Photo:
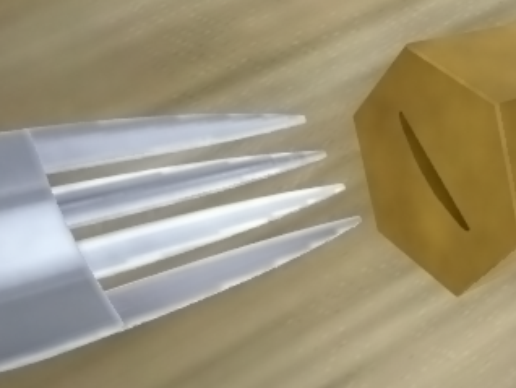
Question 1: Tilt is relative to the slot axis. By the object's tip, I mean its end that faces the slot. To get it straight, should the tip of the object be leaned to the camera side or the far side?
Lean it 3° to the camera side.
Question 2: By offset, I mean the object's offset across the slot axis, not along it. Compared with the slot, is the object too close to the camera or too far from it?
Too close
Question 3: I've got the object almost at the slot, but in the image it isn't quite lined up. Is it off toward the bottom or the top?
top
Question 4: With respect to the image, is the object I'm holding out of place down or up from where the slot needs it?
up
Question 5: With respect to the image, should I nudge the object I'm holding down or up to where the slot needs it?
down
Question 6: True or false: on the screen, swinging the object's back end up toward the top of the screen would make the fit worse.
True
